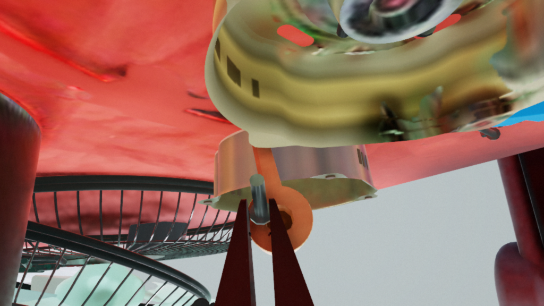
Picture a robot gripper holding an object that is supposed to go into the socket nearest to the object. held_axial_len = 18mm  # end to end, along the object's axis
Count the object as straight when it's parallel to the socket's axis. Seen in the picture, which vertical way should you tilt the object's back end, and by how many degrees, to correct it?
Down, 18°

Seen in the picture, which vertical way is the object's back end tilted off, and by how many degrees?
Up, 18°

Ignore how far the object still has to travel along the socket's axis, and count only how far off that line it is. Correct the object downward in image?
No

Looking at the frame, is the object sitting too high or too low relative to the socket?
Too low

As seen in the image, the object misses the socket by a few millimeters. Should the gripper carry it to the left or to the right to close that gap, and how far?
To the right, 4.5 mm
